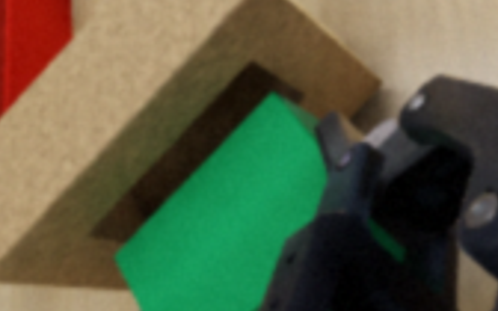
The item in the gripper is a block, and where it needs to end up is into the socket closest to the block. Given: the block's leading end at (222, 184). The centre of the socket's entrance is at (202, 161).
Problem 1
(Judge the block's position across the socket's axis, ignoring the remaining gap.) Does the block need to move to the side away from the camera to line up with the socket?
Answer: No
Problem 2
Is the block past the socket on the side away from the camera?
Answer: Yes
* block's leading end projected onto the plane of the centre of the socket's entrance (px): (212, 171)
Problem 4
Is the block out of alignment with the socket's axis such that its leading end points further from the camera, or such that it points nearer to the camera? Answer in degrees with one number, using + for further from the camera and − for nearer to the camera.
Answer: -1
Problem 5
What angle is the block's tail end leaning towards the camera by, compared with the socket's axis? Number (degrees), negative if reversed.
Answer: -1
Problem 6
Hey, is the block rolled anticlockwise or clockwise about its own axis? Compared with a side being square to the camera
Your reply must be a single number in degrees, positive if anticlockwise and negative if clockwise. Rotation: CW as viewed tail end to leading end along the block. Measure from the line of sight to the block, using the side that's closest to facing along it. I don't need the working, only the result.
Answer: 19
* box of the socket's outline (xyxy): [85, 59, 306, 248]
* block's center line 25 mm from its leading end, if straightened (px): (270, 253)
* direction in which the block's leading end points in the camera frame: [-0.55, -0.58, 0.60]
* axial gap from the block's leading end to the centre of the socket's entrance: 5.2 mm
